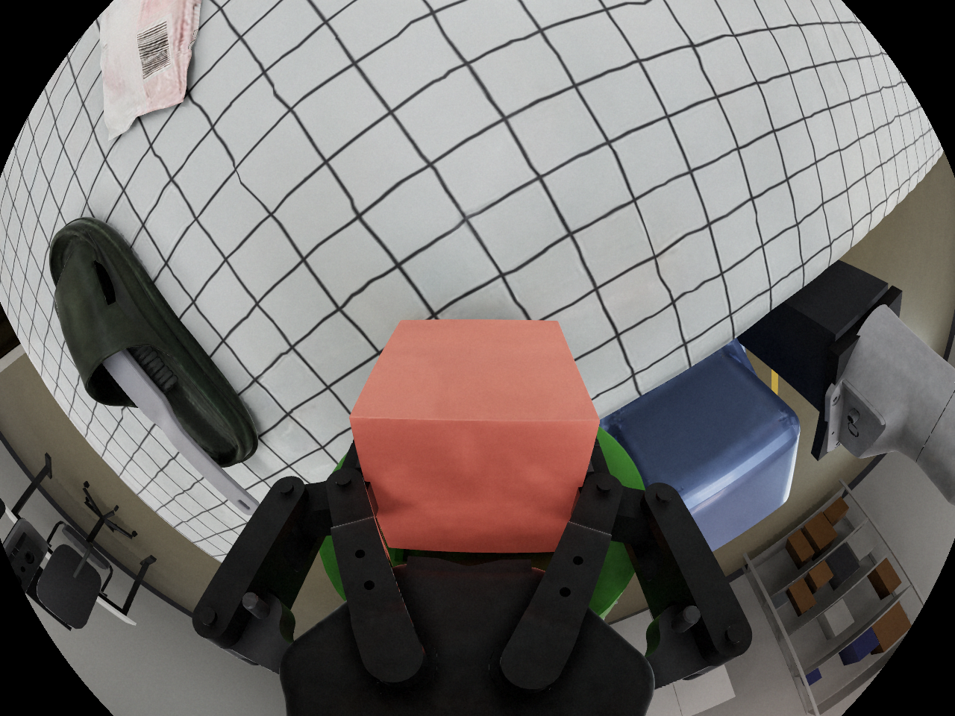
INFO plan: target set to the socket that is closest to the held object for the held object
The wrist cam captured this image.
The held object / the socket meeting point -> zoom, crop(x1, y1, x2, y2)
crop(290, 280, 680, 670)
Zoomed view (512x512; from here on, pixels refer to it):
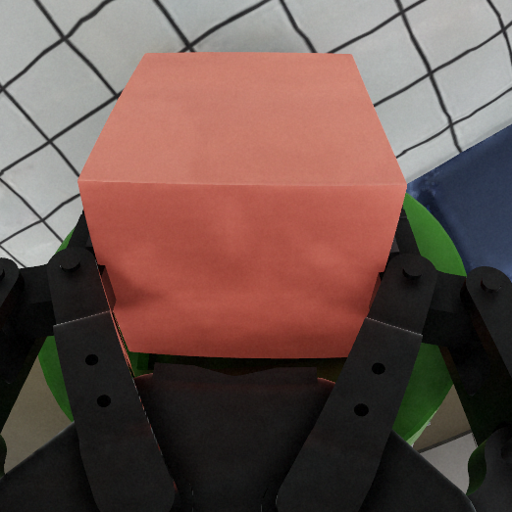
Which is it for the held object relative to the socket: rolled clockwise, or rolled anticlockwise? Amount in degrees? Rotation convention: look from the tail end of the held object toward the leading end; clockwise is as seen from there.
4 degrees clockwise
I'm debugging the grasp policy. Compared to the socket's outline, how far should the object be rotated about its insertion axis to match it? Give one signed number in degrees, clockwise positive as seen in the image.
-4°
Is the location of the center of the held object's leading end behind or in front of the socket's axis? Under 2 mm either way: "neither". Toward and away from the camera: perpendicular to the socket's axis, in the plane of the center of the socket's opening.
neither
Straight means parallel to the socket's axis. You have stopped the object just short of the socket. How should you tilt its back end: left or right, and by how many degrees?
Left, 3°
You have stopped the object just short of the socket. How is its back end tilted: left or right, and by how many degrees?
Right, 3°
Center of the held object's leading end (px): (244, 274)
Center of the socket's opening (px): (249, 276)
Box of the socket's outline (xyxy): [136, 199, 374, 370]
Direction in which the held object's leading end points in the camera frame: [0.01, 0.88, 0.48]
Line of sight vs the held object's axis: 40 degrees
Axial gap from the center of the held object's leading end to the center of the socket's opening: 2 mm
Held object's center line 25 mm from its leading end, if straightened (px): (239, 224)
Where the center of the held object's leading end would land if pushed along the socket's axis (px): (245, 278)
